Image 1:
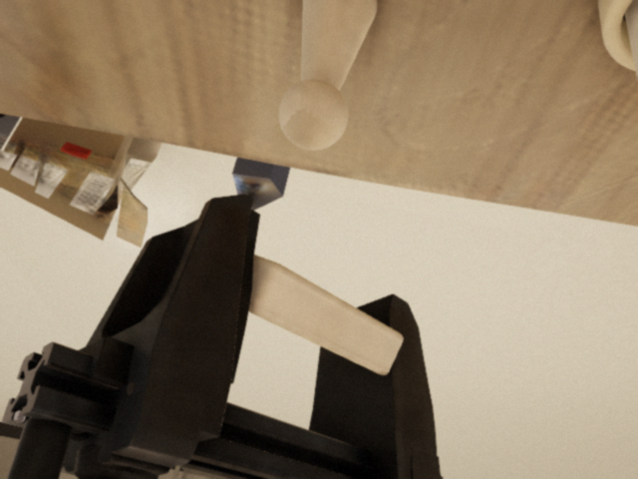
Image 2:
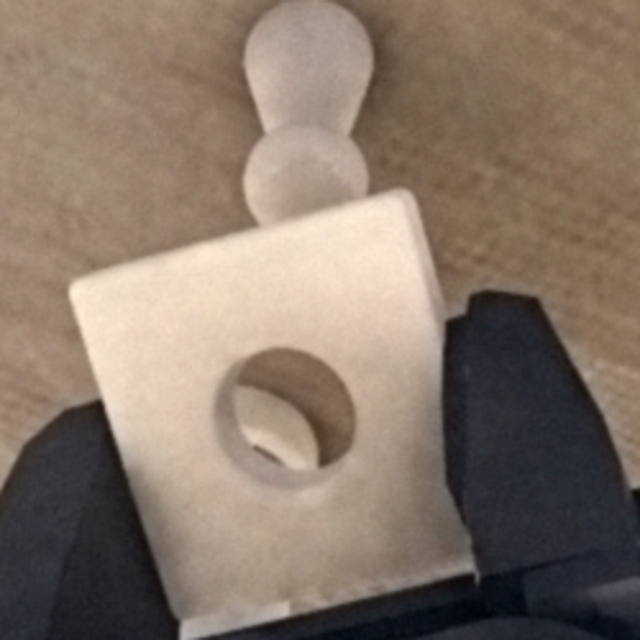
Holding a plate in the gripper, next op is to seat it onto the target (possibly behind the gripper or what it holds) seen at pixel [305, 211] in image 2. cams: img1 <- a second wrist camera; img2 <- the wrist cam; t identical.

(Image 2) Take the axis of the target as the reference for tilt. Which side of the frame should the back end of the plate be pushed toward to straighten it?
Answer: Right
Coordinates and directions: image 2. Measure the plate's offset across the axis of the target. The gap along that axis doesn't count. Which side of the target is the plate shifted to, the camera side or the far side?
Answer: The far side, 3.4 mm.
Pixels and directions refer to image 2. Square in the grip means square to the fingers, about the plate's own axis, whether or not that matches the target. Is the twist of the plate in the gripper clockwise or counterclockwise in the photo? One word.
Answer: clockwise
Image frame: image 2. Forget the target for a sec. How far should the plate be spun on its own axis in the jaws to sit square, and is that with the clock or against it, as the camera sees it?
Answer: 2 degrees against the clock
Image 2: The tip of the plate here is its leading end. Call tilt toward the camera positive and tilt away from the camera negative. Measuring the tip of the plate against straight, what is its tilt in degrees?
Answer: -24°
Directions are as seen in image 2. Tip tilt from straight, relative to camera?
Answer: 24° away from the camera.
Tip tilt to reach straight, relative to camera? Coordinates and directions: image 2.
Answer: 24° toward the camera.
